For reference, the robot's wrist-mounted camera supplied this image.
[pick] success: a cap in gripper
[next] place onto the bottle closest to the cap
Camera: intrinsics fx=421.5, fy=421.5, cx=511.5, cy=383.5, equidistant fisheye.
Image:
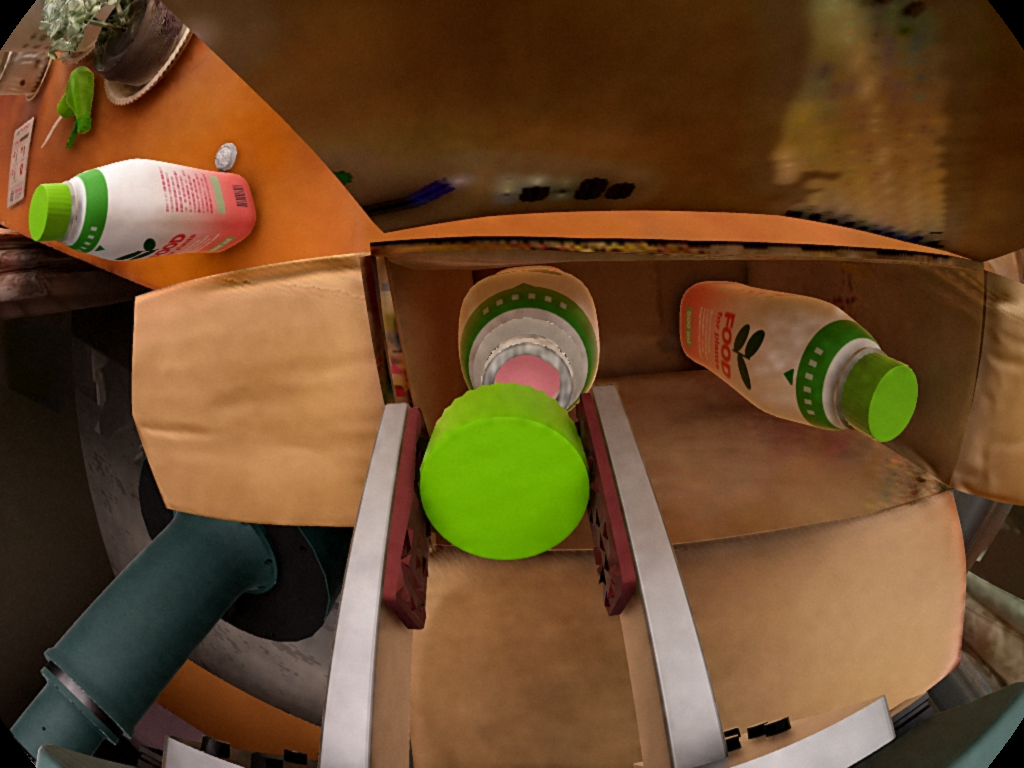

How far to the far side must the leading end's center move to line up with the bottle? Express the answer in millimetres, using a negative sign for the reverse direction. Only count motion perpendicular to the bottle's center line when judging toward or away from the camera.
-4.5
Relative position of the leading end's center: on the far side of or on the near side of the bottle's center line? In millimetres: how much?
Far side, 4.5 mm
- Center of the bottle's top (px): (527, 387)
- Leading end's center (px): (505, 454)
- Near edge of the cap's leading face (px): (511, 382)
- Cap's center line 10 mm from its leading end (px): (504, 478)
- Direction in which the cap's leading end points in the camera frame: [-0.01, -0.29, 0.96]
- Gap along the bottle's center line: 33.0 mm
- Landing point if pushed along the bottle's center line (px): (512, 401)
